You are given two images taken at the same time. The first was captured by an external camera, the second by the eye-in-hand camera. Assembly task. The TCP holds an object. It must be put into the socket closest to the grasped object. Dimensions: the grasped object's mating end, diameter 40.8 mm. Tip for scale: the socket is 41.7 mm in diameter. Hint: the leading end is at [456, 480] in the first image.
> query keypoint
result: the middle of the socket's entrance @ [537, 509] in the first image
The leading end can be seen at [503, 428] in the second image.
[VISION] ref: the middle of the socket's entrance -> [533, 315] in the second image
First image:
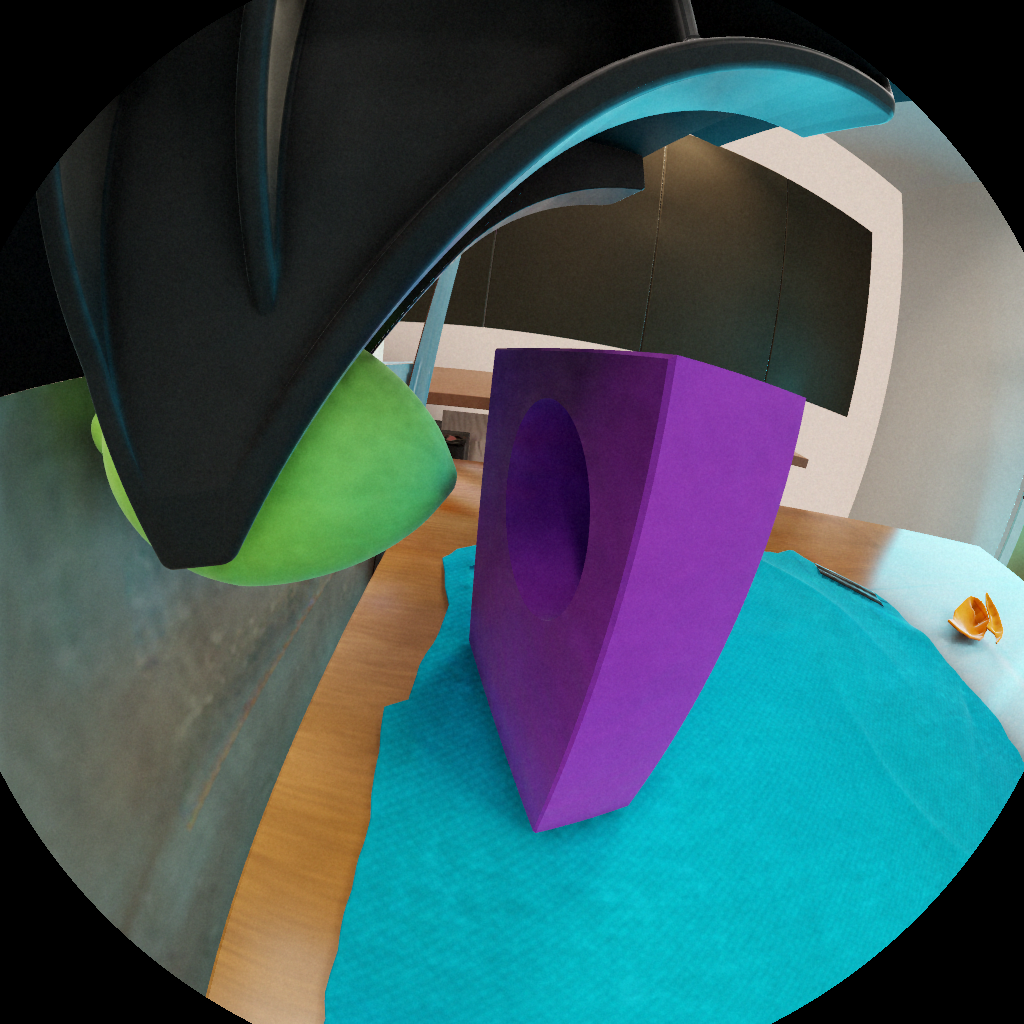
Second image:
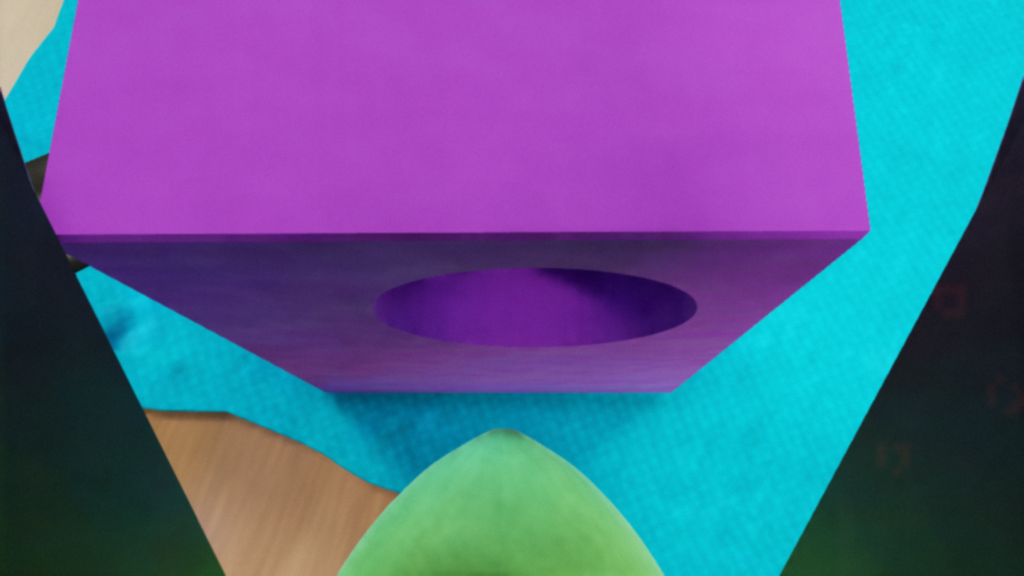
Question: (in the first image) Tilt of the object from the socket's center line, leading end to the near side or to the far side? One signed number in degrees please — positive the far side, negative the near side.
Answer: 4
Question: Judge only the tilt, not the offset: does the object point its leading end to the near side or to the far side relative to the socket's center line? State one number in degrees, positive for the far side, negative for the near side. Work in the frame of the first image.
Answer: 4
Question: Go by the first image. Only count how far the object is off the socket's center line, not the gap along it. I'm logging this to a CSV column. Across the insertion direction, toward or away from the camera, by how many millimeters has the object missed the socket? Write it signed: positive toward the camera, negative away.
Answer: -2.1
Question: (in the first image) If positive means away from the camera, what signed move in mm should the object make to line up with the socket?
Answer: -2.1 mm
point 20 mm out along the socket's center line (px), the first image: [430, 509]
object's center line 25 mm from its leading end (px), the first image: [320, 458]
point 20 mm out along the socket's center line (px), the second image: [534, 472]
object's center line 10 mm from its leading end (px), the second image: [502, 514]
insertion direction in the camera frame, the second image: [0.00, -0.96, 0.27]
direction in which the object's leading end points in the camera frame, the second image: [0.00, -0.91, 0.42]
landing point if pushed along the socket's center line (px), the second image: [504, 307]
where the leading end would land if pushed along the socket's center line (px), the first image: [533, 482]
